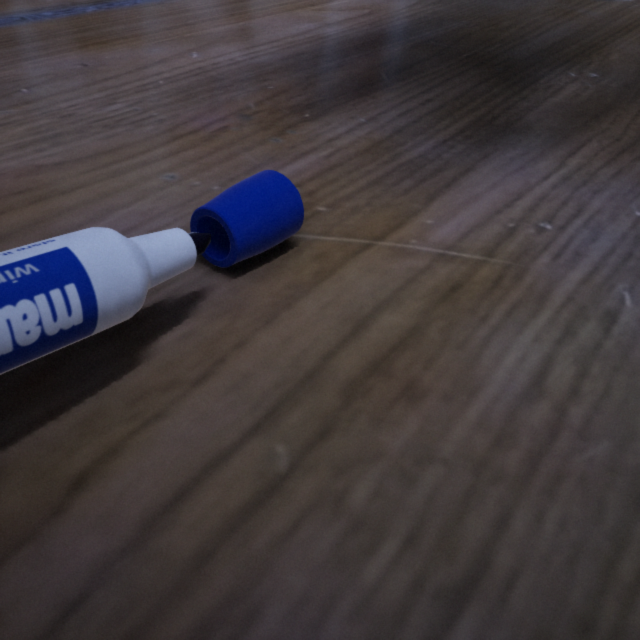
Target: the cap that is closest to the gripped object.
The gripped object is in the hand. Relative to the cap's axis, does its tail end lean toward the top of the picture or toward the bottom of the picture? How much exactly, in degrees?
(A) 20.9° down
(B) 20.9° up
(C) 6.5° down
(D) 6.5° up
D
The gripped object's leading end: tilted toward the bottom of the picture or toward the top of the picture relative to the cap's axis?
down
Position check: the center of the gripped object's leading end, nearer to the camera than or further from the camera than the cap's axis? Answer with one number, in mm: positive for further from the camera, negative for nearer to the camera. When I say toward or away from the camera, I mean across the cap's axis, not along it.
-8.3
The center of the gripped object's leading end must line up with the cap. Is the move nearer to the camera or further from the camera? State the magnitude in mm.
8.3 mm further
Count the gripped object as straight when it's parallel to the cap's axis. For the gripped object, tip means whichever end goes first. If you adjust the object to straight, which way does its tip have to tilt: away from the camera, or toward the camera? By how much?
Toward the camera, 4.6 degrees
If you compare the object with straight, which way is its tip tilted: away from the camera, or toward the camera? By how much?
Away from the camera, 4.6 degrees
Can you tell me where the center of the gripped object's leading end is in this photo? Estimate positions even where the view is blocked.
(210, 240)
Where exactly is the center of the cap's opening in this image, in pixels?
(212, 238)
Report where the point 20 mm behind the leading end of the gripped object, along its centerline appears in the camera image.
(137, 266)
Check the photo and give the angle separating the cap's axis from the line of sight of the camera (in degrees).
52.7
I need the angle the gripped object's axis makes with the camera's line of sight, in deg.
48.6
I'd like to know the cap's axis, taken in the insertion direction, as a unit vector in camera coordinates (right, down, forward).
[0.59, -0.46, 0.66]
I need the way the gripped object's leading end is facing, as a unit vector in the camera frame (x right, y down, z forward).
[0.59, -0.35, 0.73]
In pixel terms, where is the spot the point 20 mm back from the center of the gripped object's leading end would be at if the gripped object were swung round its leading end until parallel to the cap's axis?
(138, 278)
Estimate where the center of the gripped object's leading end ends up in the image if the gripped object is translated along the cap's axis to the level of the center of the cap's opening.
(232, 228)
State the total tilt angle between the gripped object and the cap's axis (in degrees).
7.9
